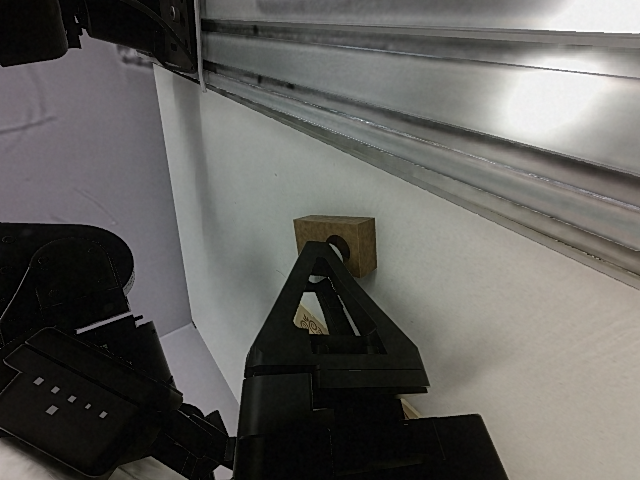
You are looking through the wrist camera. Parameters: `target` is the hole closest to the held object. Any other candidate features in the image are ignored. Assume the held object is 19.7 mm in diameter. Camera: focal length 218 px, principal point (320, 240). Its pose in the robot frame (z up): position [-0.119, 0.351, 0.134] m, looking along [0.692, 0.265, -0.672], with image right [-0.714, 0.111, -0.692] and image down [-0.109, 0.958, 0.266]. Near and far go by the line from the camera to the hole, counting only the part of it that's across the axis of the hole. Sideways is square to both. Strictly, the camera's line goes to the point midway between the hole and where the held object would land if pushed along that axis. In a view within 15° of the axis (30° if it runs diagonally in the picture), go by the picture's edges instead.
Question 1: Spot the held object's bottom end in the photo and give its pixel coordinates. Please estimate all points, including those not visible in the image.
(332, 256)
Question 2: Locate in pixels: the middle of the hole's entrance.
(337, 250)
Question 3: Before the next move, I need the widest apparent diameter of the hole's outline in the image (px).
32 px
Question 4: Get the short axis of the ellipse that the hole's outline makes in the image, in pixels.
23 px
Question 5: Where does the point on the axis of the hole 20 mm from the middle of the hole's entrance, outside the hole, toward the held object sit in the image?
(316, 259)
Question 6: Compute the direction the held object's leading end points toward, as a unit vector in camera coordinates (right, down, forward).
[0.75, -0.34, 0.57]
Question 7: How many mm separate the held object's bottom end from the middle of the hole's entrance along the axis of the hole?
2.4 mm
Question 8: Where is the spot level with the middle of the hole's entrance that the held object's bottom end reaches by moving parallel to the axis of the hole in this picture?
(334, 255)
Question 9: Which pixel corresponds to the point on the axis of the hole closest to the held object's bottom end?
(334, 251)
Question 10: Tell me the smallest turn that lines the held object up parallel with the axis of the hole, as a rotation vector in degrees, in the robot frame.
[5, -6, 0]
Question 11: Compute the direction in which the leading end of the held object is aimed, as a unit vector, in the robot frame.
[-0.10, -0.09, -0.99]
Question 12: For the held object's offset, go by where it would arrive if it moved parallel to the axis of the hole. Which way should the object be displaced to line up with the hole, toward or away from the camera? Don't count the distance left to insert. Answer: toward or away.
toward
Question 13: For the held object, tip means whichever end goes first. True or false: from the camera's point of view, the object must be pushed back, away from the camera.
False
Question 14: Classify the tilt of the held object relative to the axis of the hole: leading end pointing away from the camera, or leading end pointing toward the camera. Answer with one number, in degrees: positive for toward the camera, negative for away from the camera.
7
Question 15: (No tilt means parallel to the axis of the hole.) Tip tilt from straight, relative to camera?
7° toward the camera.
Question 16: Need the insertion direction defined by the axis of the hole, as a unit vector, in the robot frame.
[0.00, 0.00, -1.00]
